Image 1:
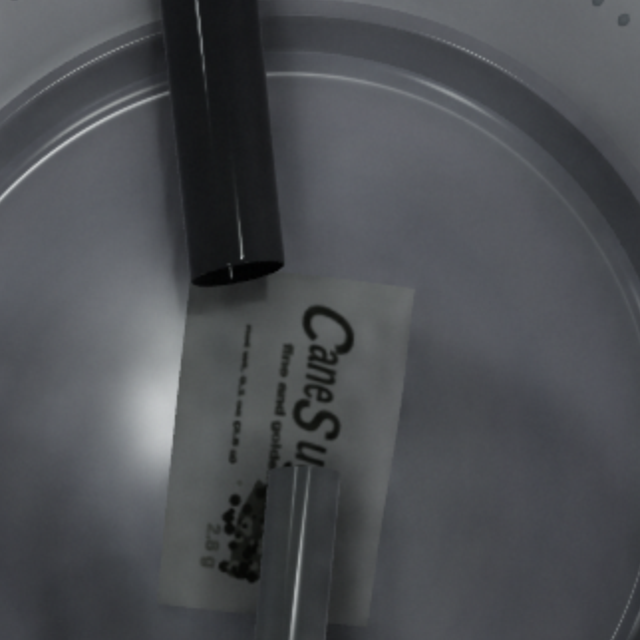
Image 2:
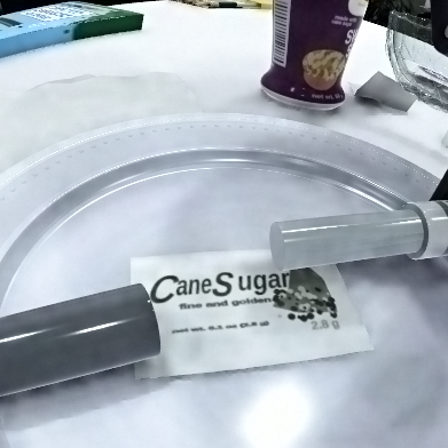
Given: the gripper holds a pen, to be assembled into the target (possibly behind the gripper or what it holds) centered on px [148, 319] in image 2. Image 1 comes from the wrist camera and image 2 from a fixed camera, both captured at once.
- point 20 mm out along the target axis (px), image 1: (251, 408)
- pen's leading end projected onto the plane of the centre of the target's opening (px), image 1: (283, 257)
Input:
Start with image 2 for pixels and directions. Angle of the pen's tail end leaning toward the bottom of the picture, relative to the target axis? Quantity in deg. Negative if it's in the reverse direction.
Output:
5
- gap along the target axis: 0.0309 m
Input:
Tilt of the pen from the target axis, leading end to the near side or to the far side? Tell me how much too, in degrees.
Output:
14 degrees to the far side
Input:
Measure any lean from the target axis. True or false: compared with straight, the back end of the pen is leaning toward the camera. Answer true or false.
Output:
true
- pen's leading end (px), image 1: (304, 472)
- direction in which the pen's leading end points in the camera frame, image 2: [-0.98, 0.15, -0.12]
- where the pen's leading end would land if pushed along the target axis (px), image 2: (138, 275)
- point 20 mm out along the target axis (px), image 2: (240, 296)
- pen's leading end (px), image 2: (277, 246)
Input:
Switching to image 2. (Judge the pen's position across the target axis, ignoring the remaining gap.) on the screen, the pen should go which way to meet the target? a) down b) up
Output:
a
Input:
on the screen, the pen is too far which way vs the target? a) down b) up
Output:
b
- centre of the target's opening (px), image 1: (237, 273)
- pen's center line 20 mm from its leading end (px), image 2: (357, 237)
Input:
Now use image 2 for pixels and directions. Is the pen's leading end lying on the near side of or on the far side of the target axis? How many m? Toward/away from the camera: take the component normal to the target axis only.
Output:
0.0007 m to the near side
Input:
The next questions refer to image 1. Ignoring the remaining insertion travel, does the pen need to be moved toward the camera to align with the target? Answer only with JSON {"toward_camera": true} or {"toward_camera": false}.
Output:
{"toward_camera": false}
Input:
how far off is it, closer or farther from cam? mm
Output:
closer, 5.0 mm
